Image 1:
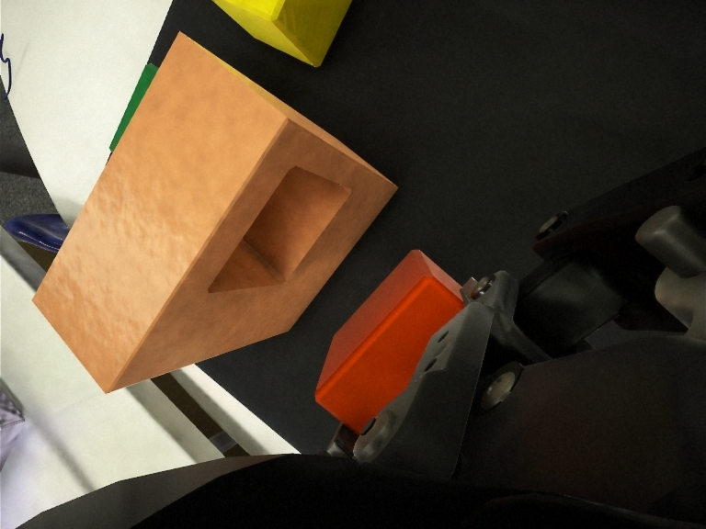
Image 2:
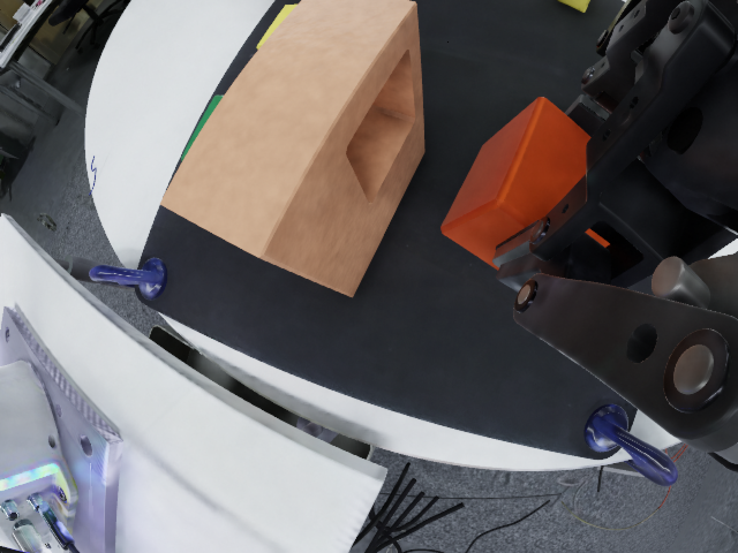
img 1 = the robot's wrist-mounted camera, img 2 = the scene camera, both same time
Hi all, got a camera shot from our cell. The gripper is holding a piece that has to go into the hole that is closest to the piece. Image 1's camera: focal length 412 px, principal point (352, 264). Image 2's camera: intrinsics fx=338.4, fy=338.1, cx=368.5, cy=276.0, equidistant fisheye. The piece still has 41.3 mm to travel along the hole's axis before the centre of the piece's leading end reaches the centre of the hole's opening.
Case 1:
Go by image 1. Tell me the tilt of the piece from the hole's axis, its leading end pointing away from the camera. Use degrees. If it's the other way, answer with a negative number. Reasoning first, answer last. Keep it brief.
If it were straight, the piece would be seen about 81° from end-on
It's seen about 100° from end-on
Its rear end leans 100 - 81 = 19° farther from the camera, so its leading end points closer to the camera
Answer: -19
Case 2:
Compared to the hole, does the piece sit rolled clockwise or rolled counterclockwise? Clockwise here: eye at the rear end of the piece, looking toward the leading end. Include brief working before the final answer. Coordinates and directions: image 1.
Across its leading end, its midline runs from (323, 362) to (419, 257)
Matched to the hole, that would run from (323, 360) to (420, 258)
So it's rolled about 3° clockwise
Answer: clockwise
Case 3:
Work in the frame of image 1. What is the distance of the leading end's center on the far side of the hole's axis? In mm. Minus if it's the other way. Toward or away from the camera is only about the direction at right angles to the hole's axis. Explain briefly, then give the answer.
Image 1: leading end at (369, 311), hole at (287, 235)
Image 2: leading end at (487, 165), hole at (388, 131)
Let g be the gap along the axis, d the offset away from image 1's camera, and s the offset downward in image 1
s ≈ 0.3 mm
In image 1 it looks 36.8 mm out along the axis: 0.91 g + 0.41 d = 36.8
In image 2 it looks -1.4 mm across the axis (down is positive): 0.72 d + 0.69 s = -1.4
Solving: g = 41.4 mm, d = -2.2 mm
Answer: -2.2
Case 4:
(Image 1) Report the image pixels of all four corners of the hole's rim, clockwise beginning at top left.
(292, 164), (353, 190), (284, 283), (204, 293)
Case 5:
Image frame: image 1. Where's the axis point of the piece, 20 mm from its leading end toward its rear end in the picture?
(414, 349)
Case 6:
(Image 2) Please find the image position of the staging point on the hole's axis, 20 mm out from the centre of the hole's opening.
(434, 148)
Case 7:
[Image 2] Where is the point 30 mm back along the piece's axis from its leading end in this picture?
(546, 210)
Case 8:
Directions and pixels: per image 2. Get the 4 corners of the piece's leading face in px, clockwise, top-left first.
(481, 144), (541, 92), (496, 201), (437, 231)
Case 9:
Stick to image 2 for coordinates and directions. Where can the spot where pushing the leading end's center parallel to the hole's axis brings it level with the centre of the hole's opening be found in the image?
(387, 128)
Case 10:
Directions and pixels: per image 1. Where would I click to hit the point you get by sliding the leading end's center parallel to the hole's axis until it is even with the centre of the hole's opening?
(285, 234)
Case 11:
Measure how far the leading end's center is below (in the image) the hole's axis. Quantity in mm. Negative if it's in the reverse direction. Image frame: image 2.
-1.4
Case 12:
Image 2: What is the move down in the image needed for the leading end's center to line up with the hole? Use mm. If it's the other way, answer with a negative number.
1.4
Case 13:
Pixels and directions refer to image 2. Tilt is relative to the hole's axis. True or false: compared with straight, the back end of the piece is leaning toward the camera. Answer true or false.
false
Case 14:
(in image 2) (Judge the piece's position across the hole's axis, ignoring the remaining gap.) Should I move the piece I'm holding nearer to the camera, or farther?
I should move it farther.
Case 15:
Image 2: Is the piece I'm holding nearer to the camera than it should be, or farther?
It's nearer than it should be.
